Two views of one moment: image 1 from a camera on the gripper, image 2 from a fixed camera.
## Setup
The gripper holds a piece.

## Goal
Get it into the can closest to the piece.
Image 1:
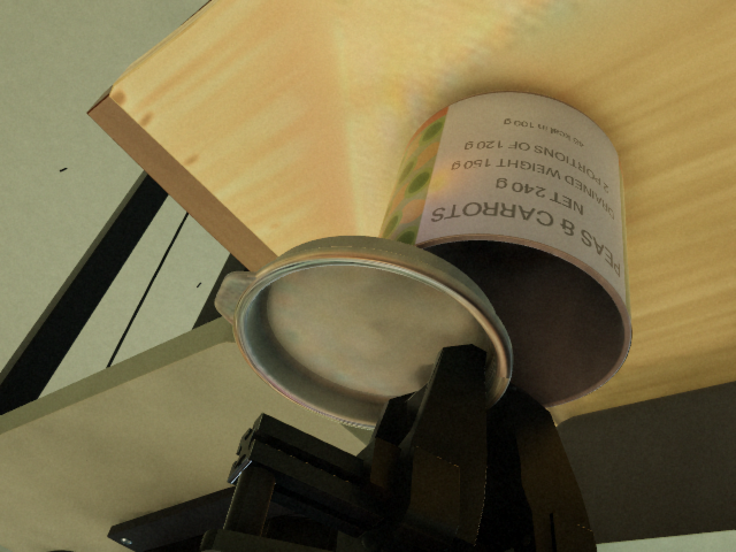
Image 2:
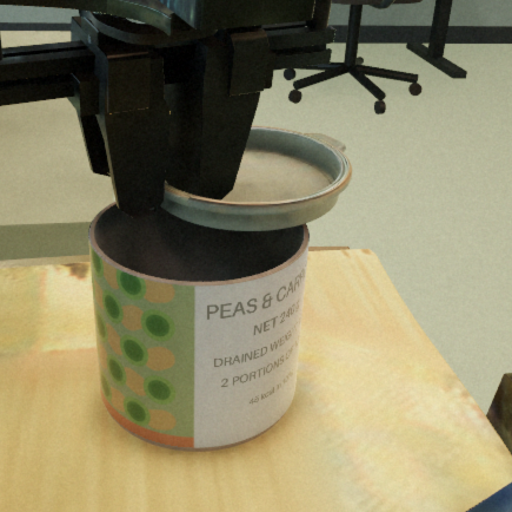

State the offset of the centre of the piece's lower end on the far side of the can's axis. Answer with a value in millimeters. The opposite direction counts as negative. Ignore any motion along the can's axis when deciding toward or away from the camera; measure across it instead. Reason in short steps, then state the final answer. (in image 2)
Image 2: leading end at [245, 188], can at [199, 227]
Image 1: leading end at [375, 325], can at [489, 334]
Let g be the gap along the axis, d the offset away from image 2's camera, and s the offset to the right in image 2
s ≈ 13.4 mm
In image 2 it looks 12.5 mm out along the axis: 0.89 g + 0.45 d - 0.02 s = 12.5
In image 1 it looks -26.6 mm across the axis (right is positive): -0.88 d - 0.47 s = -26.6
Solving: g = 2.7 mm, d = 23.1 mm
So: 23.1
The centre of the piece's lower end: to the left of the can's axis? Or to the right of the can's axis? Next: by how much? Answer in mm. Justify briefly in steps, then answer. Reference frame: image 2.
Leading end at [245, 188], can at [199, 227]
Gap along the axis ≈ 2.6 mm
Pushed straight in, it lands at [245, 195]
Its miss has a component of 44.3 px right
Scale that way ≈ 3.32 px/mm
Offset = 44.3 / 3.32 = 13.3 mm
So: 13.3 mm right
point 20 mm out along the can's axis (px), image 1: [480, 406]
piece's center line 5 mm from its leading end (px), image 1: [371, 341]
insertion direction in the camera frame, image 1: [0.21, -0.71, 0.67]
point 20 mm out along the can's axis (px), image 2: [200, 162]
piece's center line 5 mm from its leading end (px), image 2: [246, 173]
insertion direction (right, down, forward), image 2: [-0.04, 0.88, 0.48]
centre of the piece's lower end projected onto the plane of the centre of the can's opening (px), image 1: [377, 317]
